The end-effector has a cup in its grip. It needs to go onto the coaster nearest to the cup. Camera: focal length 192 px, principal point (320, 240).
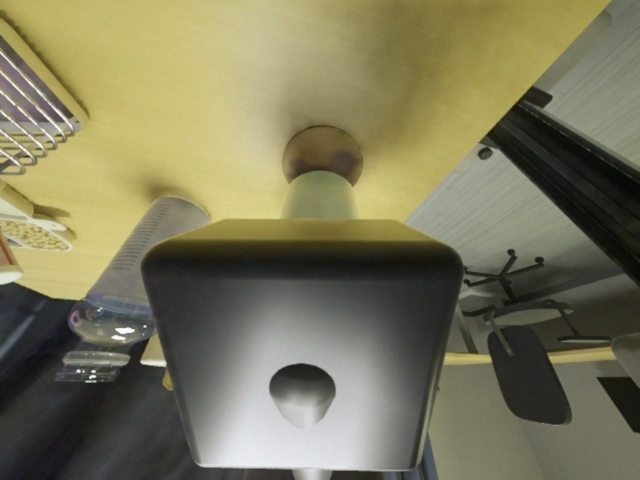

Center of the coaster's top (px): (322, 169)
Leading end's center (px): (320, 202)
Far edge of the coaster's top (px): (321, 200)
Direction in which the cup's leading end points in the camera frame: [0.01, -0.76, 0.65]
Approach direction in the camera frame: [0.01, -0.81, 0.59]
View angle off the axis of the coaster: 34°
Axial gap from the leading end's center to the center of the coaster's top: 26.5 mm
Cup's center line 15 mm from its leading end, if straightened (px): (320, 212)
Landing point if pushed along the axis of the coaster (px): (320, 187)

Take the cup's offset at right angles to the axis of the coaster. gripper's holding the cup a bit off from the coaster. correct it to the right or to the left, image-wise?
to the right

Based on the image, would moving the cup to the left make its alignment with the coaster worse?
Yes

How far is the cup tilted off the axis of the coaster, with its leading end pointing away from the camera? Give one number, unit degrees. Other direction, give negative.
4

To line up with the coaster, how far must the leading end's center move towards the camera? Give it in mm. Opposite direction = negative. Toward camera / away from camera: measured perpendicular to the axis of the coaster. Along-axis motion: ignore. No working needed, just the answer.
23.9

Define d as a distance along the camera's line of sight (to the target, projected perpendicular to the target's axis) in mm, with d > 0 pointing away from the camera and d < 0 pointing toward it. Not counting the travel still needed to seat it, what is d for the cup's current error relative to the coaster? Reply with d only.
23.9
